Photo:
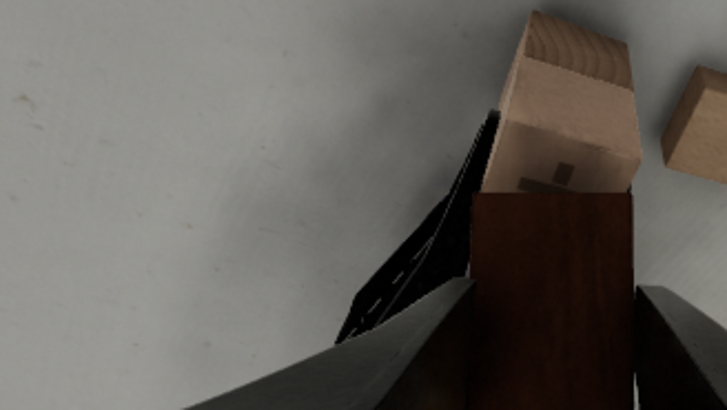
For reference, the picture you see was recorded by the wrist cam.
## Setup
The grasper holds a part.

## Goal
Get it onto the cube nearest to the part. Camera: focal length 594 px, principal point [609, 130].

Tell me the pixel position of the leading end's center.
[553, 243]

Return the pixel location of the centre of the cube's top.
[555, 192]

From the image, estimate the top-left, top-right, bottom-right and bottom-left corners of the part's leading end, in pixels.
[472, 190], [632, 190], [622, 288], [483, 289]

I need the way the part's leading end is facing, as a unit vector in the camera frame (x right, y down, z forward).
[-0.06, -0.59, 0.81]

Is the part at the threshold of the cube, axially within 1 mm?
No

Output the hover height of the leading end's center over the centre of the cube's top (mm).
14.8 mm

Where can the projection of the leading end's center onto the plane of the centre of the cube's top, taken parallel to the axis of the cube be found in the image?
[556, 195]

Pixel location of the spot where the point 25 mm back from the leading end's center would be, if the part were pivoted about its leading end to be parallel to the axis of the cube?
[547, 351]

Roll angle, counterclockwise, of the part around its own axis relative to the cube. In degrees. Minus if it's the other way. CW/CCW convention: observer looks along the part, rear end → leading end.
18

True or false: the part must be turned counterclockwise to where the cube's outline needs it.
False

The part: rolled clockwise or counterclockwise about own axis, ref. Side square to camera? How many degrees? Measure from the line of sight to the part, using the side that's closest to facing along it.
Counterclockwise, 1 degree
